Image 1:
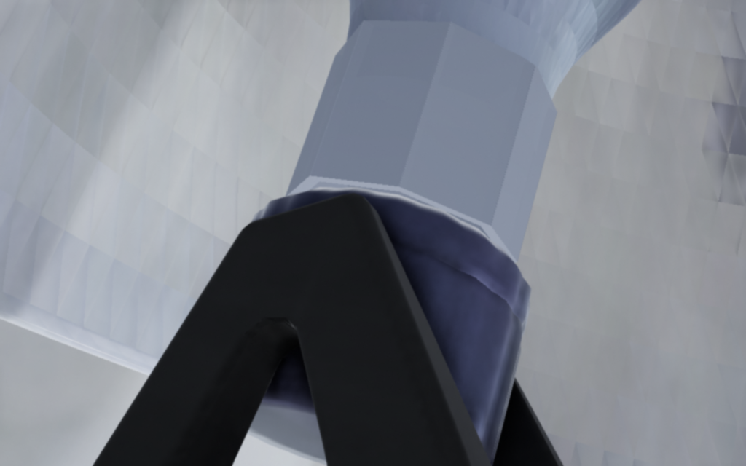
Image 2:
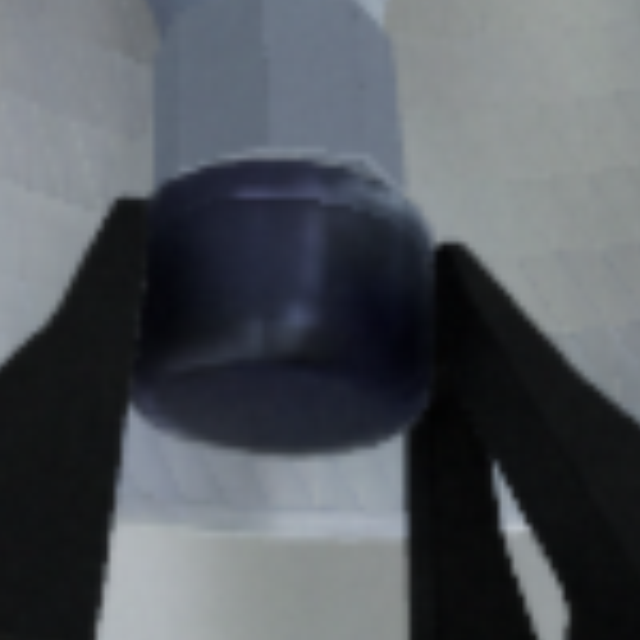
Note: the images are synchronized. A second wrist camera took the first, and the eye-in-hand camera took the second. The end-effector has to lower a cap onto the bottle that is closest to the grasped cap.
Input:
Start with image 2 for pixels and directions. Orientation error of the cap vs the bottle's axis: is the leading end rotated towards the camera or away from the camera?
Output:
away

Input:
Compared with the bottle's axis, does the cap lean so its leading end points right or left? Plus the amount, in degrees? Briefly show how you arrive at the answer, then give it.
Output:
Leading end at x=283, y=224
20 mm back along its center line: x=274, y=379
If it were straight, that would be at x=293, y=386
The difference has a component of 18.4 px left
At about 9.22 px/mm, that's 18.4 / 9.22 = 2.0 mm
Its tail end leans asin(2.0 / 20) = 6° that way, so its leading end points right
Answer: right, 6 deg

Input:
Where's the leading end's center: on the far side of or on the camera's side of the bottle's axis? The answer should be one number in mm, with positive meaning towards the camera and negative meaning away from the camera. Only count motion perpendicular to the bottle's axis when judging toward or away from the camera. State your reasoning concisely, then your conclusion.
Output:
Image 2: leading end at x=283, y=224, bottle at x=280, y=199
Image 1: leading end at x=393, y=253, bottle at x=400, y=229
Let g be the gap along the axis, d the offset away from image 2's camera, and s the offset to the right in image 2
s ≈ 0.2 mm
In image 2 it looks 2.9 mm out along the axis: 0.91 g + 0.41 d = 2.9
In image 1 it looks 0.1 mm across the axis (right is positive): -0.67 d + 0.74 s = 0.1
Solving: g = 3.2 mm, d = 0.1 mm
Answer: -0.1
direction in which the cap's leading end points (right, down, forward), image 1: [0.28, -0.86, 0.42]
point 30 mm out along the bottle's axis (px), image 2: x=295, y=444
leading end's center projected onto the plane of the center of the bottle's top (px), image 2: x=282, y=199
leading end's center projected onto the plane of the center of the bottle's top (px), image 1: x=401, y=230
